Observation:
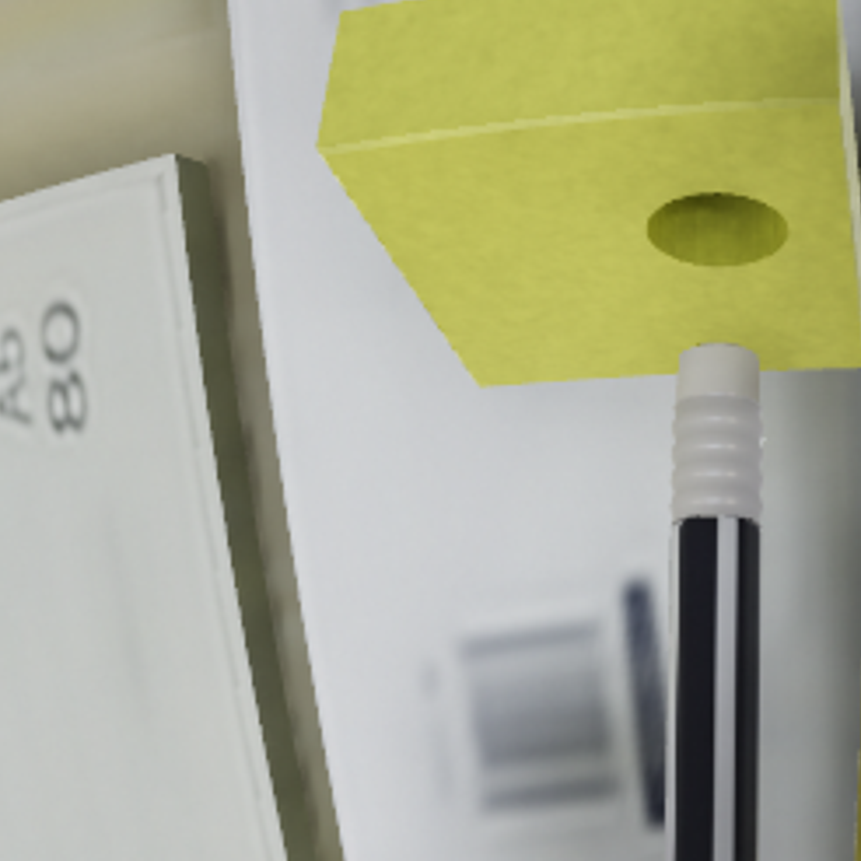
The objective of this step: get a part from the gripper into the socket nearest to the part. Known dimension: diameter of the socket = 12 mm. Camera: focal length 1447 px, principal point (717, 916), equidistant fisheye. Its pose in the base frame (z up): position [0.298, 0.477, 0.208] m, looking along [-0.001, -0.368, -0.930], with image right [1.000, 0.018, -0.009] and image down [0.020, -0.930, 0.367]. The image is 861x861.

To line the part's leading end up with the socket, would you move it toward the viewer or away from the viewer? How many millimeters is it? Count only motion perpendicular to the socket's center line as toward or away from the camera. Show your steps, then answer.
Leading end at (718, 353), socket at (717, 231)
Gap along the axis ≈ 11.9 mm
Pushed straight in, it lands at (721, 232)
Its miss has a component of 1.3 px away from the viewer
Scale that way ≈ 6.13 px/mm
Offset = 1.3 / 6.13 = 0.2 mm
So: toward, 0.2 mm

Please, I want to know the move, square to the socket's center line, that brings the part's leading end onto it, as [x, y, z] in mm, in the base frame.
[-0.3, 0.1, 0.2]

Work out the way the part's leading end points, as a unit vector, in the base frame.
[-0.01, 0.92, -0.39]

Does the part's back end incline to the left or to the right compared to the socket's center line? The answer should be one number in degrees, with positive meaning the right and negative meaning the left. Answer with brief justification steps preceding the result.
Leading end at (718, 353)
30 mm back along its center line: (713, 711)
If it were straight, that would be at (710, 705)
The difference has a component of 2.9 px to the right
At about 13.06 px/mm, that's 2.9 / 13.06 = 0.2 mm
Its back end leans asin(0.2 / 30) = 0° that way
So: 0

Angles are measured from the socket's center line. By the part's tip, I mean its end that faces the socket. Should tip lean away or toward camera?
away

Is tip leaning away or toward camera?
toward

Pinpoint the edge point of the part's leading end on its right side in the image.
(759, 354)

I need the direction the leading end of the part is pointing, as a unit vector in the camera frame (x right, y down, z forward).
[0.01, -1.00, 0.03]

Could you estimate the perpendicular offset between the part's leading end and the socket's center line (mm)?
0.4 mm
